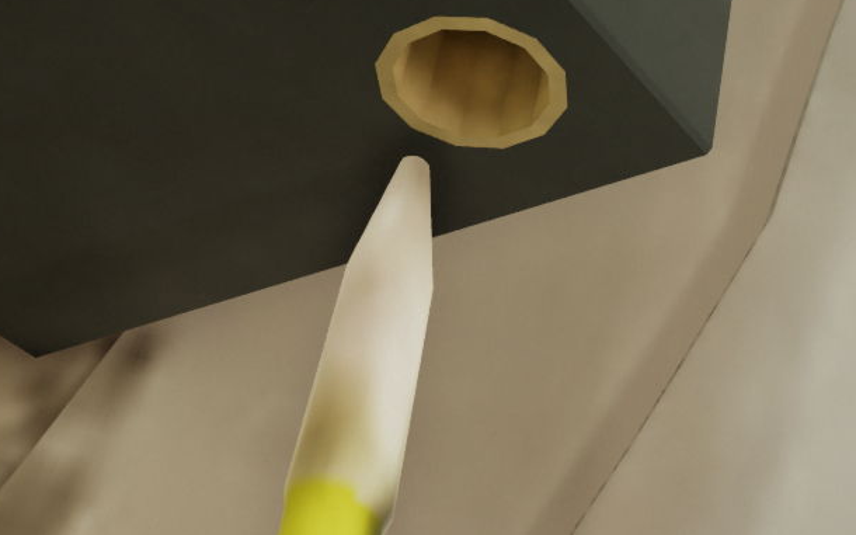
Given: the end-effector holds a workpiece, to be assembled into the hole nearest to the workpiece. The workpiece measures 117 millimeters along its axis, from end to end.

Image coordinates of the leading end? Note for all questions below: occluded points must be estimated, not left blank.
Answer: (415, 164)
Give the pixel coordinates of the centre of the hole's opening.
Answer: (471, 85)
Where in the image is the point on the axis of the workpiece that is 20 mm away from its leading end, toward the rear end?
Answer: (350, 448)
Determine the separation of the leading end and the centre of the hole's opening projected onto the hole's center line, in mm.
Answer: 0.8 mm
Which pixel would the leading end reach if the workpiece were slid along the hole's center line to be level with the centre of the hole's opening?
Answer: (417, 155)
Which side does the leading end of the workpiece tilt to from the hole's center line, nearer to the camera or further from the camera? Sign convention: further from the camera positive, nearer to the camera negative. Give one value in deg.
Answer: -0.3
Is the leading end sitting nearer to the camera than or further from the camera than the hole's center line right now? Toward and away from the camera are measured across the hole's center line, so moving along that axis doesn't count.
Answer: further
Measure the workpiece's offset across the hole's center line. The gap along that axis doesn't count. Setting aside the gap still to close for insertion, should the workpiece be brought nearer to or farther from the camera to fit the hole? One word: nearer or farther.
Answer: nearer
